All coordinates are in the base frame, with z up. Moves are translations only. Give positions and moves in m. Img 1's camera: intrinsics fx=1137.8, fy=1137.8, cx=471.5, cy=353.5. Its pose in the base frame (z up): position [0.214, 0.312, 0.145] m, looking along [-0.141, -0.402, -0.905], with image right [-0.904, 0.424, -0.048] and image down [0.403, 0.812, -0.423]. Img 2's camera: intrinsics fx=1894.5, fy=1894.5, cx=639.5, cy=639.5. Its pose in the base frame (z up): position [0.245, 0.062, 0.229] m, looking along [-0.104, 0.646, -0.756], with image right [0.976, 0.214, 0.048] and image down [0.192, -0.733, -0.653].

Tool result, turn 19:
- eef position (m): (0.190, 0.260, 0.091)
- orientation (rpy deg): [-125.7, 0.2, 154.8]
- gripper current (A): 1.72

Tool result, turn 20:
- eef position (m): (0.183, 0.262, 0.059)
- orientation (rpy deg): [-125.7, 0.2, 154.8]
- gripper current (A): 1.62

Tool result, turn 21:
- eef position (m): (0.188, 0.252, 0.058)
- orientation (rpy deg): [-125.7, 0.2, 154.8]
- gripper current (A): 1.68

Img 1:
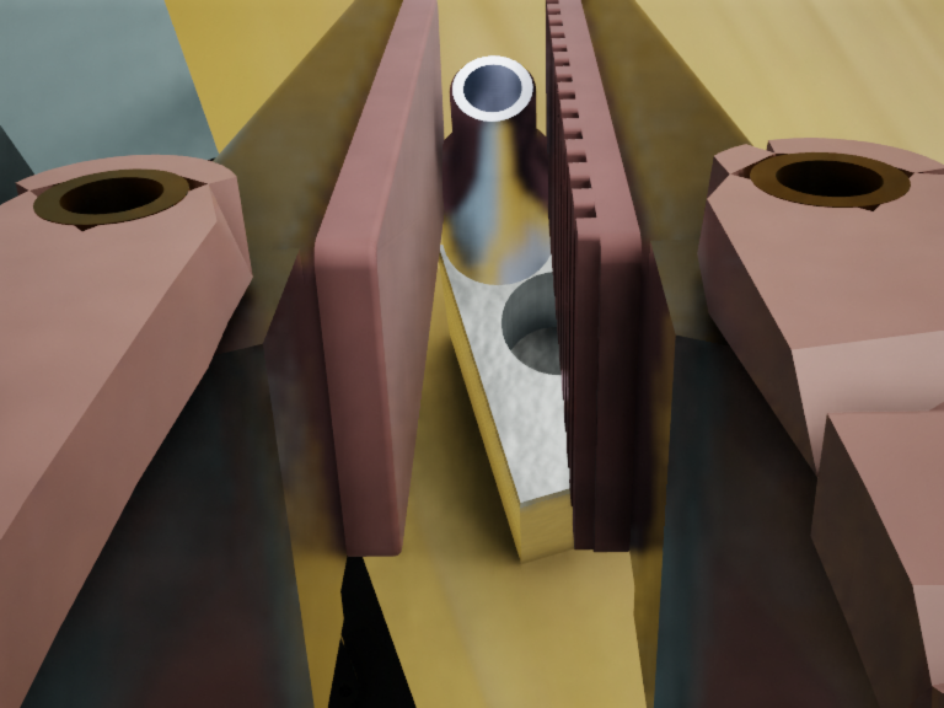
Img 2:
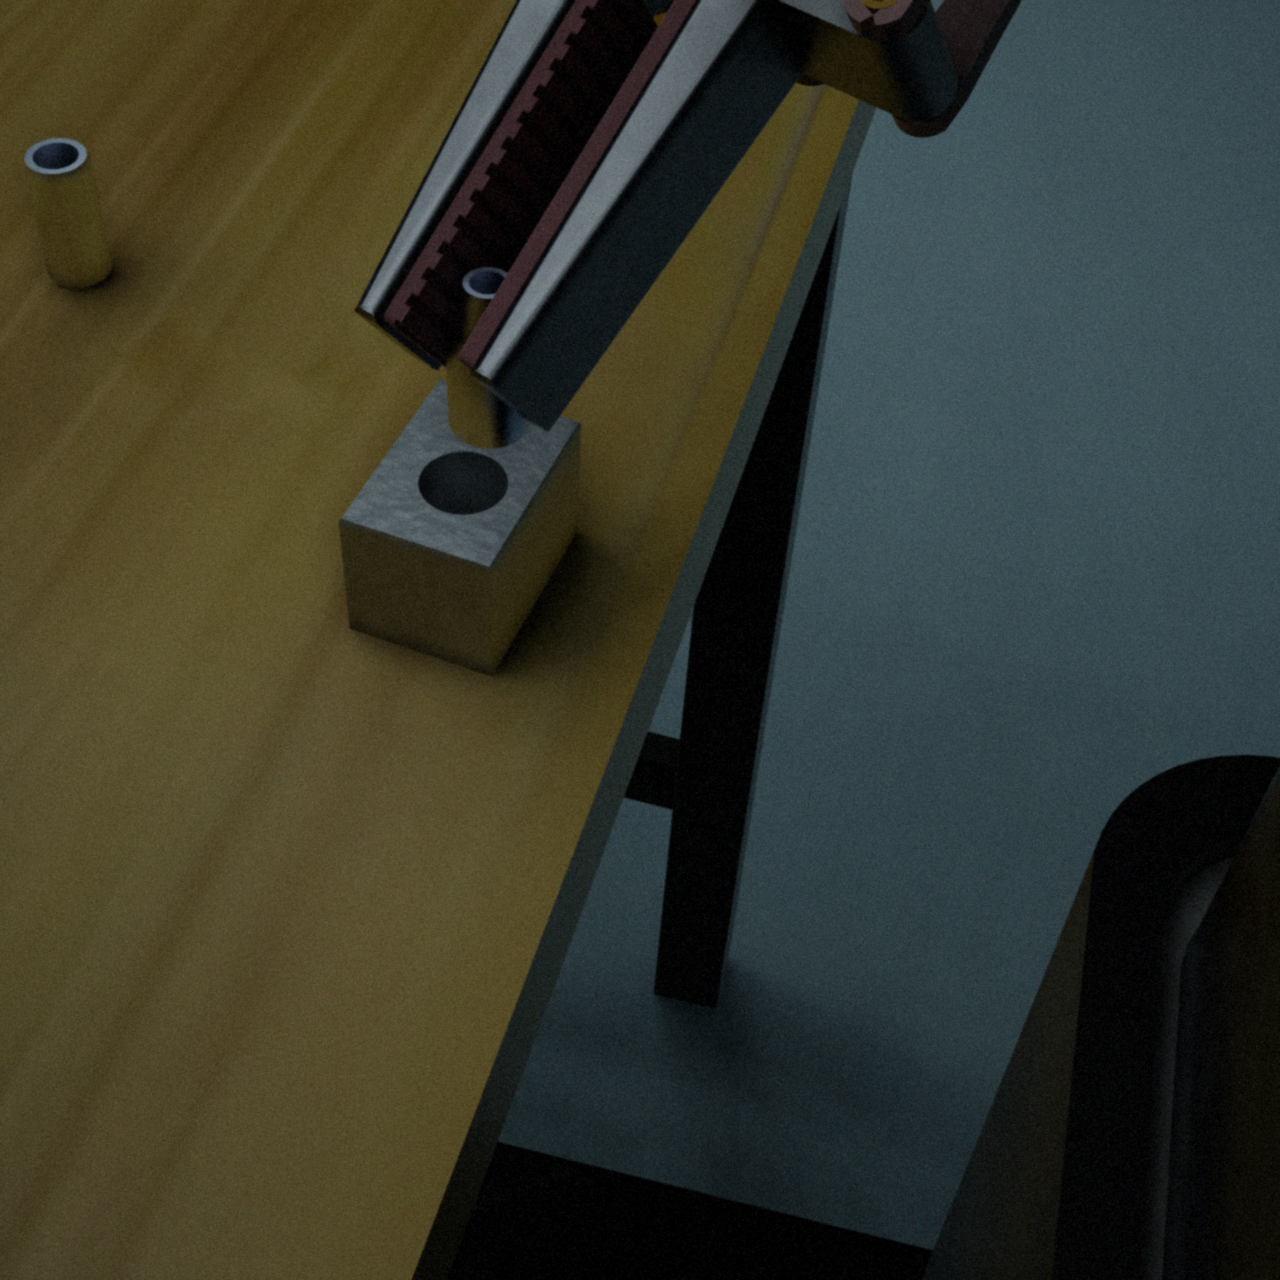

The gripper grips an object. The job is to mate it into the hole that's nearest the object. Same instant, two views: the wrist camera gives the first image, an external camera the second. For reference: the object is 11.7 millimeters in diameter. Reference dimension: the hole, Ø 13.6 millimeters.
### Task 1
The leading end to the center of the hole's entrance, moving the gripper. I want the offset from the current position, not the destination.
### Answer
(-0.005, 0.004, -0.017)

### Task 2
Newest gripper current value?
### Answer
1.68 A

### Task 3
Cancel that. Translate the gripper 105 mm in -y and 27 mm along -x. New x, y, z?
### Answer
(0.161, 0.147, 0.058)

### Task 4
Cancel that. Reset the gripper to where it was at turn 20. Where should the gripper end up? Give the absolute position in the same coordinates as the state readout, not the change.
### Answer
(0.183, 0.262, 0.059)
